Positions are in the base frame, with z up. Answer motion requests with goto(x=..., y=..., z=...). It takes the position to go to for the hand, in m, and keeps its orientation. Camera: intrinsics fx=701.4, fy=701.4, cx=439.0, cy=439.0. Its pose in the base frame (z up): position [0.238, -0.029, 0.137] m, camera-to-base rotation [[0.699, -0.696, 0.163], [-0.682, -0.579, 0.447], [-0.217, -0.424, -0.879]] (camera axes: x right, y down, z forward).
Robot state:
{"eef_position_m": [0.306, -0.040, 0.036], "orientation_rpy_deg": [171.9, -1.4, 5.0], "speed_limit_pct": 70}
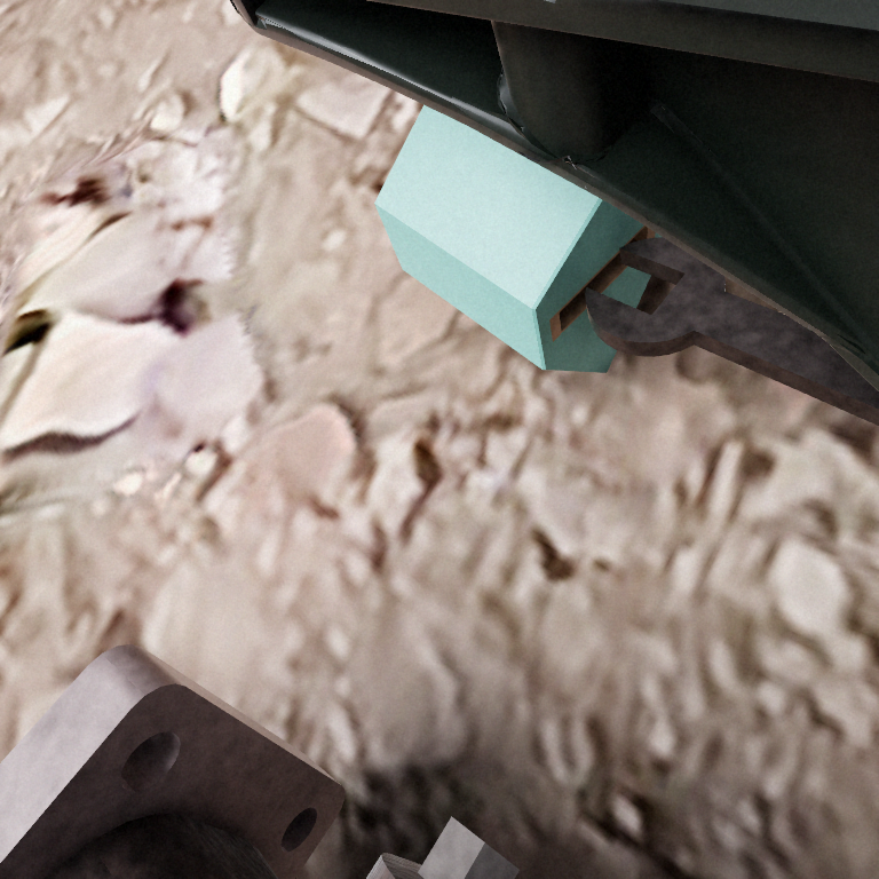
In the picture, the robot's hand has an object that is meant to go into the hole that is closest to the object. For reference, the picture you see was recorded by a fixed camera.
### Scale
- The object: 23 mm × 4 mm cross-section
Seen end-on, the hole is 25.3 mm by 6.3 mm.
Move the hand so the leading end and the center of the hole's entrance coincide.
goto(x=0.309, y=-0.037, z=0.030)
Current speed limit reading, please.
70%
